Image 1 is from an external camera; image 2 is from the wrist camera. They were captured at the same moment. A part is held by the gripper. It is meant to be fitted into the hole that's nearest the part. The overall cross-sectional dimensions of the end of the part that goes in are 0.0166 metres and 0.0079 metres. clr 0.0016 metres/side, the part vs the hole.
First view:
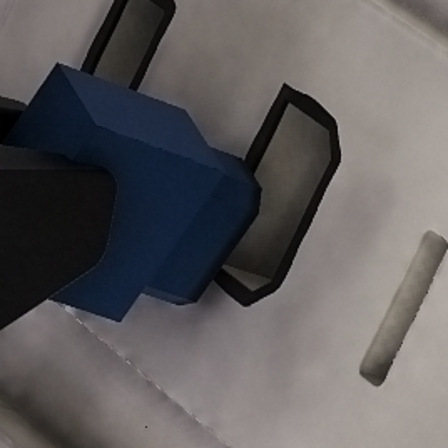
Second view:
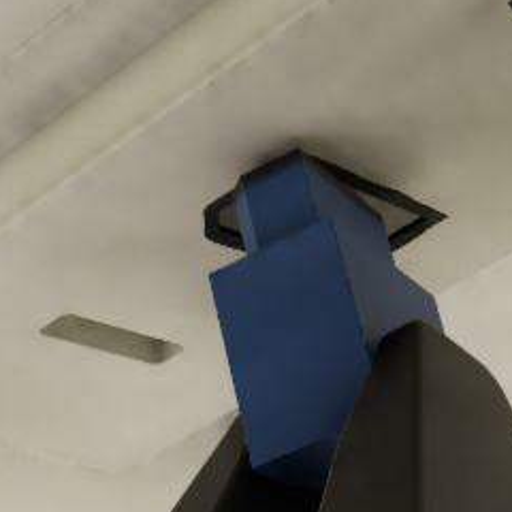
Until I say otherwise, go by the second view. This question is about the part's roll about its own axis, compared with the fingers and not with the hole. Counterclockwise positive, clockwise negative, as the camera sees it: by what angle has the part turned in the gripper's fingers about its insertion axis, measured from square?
-13°
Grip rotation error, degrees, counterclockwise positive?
-13°
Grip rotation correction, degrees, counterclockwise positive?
+13°
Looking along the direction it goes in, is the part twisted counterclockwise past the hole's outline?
No.
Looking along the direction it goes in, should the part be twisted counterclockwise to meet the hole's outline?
Yes.
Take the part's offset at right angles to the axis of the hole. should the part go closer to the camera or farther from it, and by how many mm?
farther from the camera, 7.9 mm
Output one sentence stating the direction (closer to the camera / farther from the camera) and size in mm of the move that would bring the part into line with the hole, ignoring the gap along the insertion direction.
Move it 7.9 mm farther from the camera.
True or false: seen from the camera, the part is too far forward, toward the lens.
True
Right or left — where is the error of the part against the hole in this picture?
Left
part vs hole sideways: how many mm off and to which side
0.8 mm, left
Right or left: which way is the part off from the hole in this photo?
It's off to the left.
